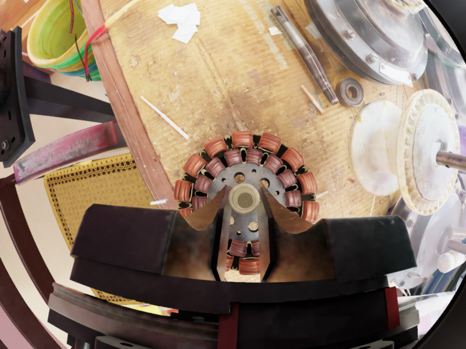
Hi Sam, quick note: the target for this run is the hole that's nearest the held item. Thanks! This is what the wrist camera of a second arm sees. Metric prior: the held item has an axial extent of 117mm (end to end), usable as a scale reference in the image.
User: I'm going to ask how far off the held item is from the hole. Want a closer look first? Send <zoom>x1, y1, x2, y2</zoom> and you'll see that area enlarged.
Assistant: <zoom>366, 120, 466, 220</zoom>
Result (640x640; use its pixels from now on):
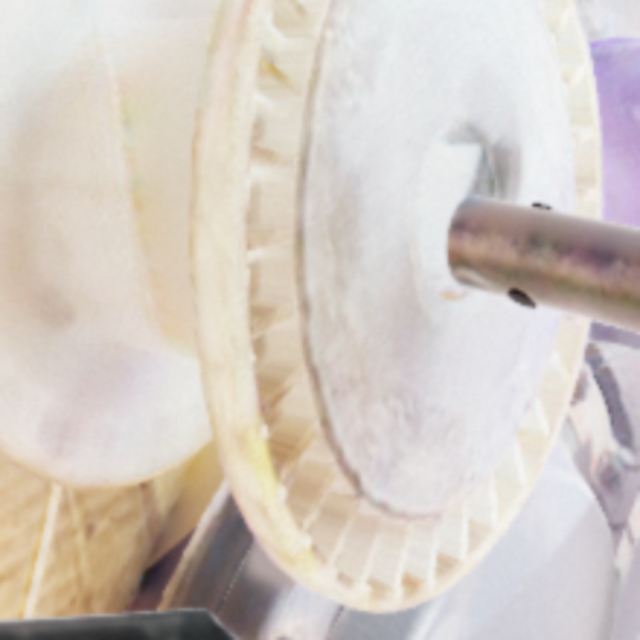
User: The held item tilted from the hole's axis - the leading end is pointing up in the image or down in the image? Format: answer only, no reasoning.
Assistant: Up
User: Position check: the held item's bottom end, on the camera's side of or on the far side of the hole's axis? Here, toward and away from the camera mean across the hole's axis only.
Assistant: Camera's side
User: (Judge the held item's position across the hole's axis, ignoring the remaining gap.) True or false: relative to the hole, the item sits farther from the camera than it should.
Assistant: False
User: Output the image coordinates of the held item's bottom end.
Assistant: (467, 240)
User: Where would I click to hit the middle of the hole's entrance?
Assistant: (459, 213)
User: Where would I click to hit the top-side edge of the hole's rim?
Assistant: (462, 124)
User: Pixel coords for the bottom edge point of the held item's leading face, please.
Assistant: (462, 286)
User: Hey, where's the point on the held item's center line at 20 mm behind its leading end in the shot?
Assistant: (564, 262)
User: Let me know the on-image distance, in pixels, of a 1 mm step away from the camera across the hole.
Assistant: 2.8
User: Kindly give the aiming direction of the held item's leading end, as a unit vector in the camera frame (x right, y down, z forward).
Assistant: [-0.02, -0.21, 0.98]
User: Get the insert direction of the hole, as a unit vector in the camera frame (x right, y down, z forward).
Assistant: [-0.07, -0.15, 0.99]
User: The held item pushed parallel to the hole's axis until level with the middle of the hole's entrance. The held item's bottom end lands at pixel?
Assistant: (450, 238)
